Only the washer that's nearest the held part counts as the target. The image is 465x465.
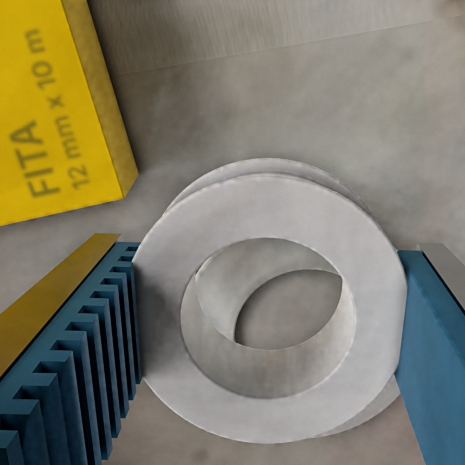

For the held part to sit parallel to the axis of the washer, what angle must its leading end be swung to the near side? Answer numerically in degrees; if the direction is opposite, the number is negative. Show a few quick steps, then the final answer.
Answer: Leading end at [269, 283]
10 mm back along its center line: [268, 307]
If it were straight, that would be at [275, 307]
The difference has a component of 2.4 px to the near side
At about 6.85 px/mm, that's 2.4 / 6.85 = 0.4 mm
Its tail end leans asin(0.4 / 10) = 2° that way, so its leading end points to the far side
Answer: 2
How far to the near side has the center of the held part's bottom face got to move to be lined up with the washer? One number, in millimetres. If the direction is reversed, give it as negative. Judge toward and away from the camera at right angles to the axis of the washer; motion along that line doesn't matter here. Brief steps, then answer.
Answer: Leading end at [269, 283], washer at [307, 337]
Gap along the axis ≈ 27.5 mm
Pushed straight on, it lands at [256, 235]
Its miss has a component of 112.5 px to the near side
Scale that way ≈ 4.69 px/mm
Offset = 112.5 / 4.69 = 24.0 mm
Answer: -24.0
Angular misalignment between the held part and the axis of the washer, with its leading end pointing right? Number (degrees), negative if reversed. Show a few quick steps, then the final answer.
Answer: Leading end at [269, 283]
10 mm back along its center line: [268, 307]
If it were straight, that would be at [275, 307]
The difference has a component of 6.8 px left
At about 7.39 px/mm, that's 6.8 / 7.39 = 0.9 mm
Its tail end leans asin(0.9 / 10) = 5° that way, so its leading end points right
Answer: 5
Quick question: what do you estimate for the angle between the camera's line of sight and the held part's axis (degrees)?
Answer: 19°
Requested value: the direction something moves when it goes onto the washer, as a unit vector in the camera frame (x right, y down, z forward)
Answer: [-0.12, -0.41, 0.91]
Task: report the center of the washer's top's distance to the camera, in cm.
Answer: 12.6 cm
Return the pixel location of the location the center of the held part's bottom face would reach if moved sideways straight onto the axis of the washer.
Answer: [330, 406]
